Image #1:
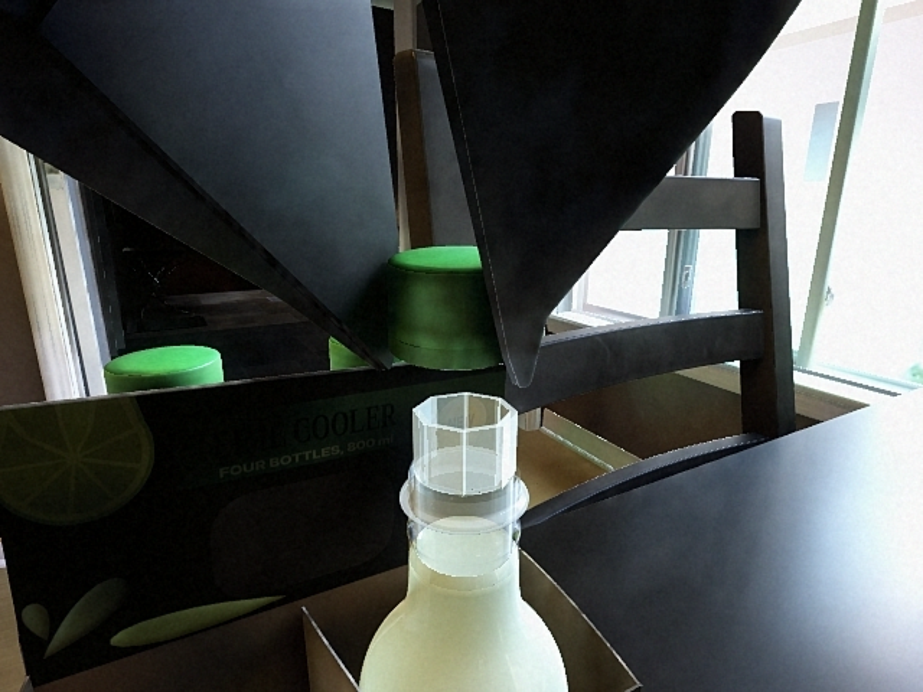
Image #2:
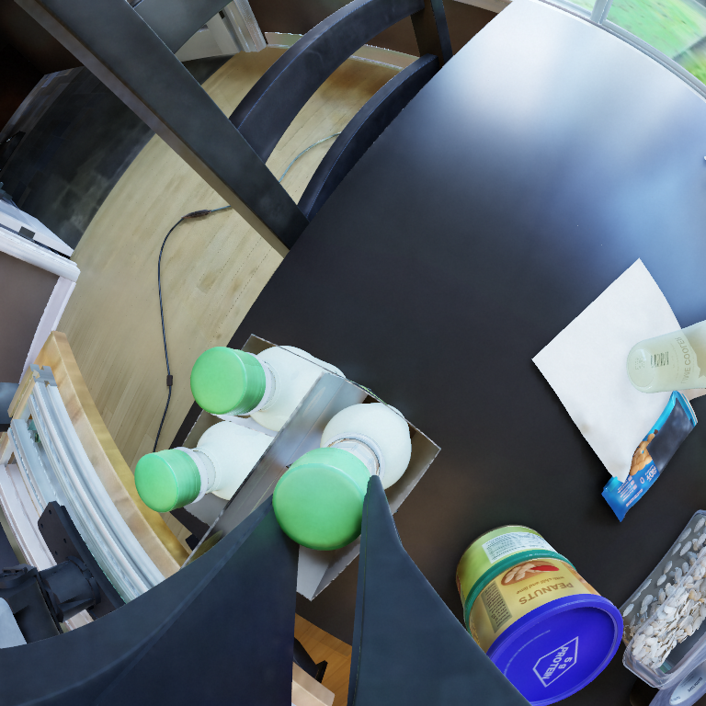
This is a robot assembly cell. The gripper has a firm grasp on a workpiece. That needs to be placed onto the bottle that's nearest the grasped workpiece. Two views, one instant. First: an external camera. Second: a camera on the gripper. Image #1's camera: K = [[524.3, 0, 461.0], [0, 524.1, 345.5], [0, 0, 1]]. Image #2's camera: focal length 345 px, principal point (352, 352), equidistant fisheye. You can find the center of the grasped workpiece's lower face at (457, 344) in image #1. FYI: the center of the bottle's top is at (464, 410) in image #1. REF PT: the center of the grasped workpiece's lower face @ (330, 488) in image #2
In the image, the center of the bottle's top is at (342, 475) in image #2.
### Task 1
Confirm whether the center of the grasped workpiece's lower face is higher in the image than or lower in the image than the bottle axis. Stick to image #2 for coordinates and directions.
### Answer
Lower
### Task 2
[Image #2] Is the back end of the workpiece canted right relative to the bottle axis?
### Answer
Yes
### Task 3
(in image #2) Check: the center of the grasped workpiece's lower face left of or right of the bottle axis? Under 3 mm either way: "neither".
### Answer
neither
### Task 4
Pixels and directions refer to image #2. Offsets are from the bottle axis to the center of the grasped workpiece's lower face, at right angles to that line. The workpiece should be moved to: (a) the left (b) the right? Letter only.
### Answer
b
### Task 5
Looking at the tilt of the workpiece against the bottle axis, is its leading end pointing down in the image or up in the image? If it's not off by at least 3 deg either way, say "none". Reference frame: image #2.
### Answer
Up
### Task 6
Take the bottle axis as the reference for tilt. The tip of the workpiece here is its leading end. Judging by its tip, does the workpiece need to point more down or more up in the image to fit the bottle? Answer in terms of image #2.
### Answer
down
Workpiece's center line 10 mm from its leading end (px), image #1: (456, 292)
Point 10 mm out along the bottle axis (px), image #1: (464, 361)
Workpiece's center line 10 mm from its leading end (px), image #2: (323, 500)
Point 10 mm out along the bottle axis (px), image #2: (336, 482)
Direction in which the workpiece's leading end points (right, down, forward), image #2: [0.11, 0.06, 0.99]
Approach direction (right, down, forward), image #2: [0.15, 0.14, 0.98]
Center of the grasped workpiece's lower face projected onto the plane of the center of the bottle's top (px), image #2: (339, 478)
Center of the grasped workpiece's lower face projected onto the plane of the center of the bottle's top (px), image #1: (457, 411)
